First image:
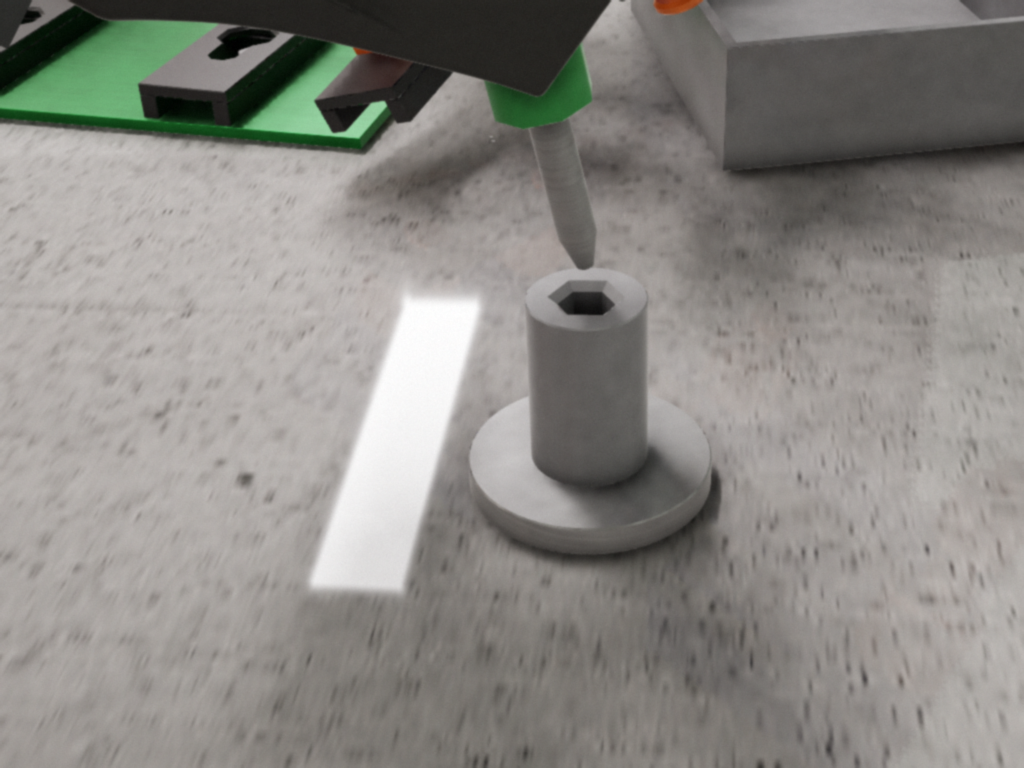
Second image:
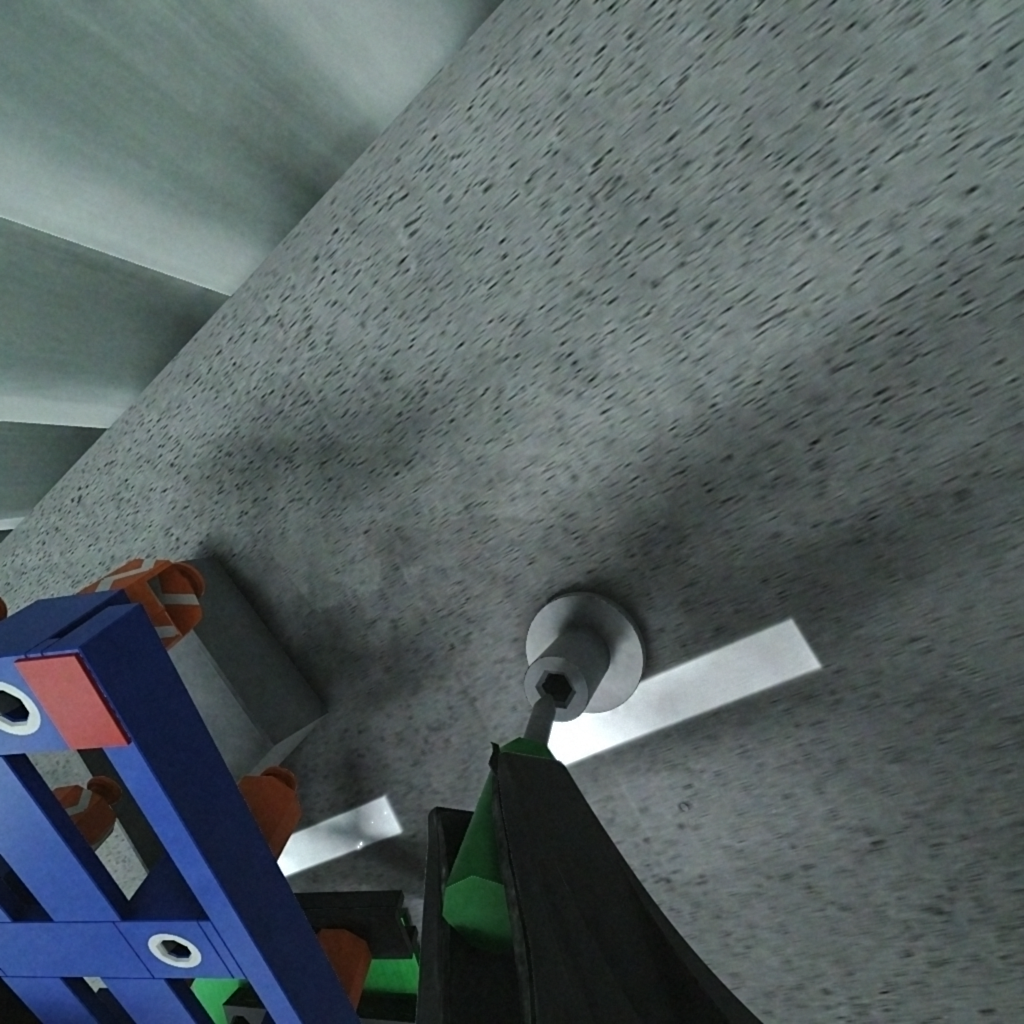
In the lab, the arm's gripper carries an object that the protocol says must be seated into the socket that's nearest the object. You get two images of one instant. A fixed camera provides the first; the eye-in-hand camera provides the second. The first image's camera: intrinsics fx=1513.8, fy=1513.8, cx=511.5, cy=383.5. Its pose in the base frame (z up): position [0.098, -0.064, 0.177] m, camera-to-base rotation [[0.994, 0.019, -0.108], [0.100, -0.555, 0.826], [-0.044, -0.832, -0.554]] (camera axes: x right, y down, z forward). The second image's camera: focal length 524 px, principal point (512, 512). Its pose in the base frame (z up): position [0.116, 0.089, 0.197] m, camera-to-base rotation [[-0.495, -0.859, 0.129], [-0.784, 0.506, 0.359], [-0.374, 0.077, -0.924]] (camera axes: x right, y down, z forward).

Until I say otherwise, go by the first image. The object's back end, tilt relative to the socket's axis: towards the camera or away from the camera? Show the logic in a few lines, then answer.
If it were straight, the object would be seen about 61° from end-on
It's seen about 59° from end-on
Its back end leans 61 - 59 = 2° towards the camera, so its leading end points away from the camera
Answer: Towards

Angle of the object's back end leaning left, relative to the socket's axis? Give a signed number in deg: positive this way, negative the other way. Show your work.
Leading end at (585, 266)
30 mm back along its center line: (546, 114)
If it were straight, that would be at (582, 106)
The difference has a component of 35.7 px left
At about 6.1 px/mm, that's 35.7 / 6.1 = 5.9 mm
Its back end leans asin(5.9 / 30) = 11° that way, so its leading end points right
Answer: 11
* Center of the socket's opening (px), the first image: (585, 297)
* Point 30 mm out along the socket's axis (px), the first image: (582, 141)
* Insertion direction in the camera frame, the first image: [0.04, 0.83, 0.55]
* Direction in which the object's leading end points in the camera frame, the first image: [0.24, 0.78, 0.57]
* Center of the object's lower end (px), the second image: (547, 697)
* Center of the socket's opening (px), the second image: (555, 689)
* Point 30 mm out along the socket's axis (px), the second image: (522, 733)
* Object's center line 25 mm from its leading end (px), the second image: (533, 749)
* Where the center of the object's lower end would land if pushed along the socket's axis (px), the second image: (553, 690)
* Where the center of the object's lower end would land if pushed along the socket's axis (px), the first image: (586, 295)

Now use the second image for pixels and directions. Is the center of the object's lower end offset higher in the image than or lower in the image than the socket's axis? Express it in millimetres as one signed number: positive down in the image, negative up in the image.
0.4

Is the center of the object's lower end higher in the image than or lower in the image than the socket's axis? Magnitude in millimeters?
0.4 mm lower
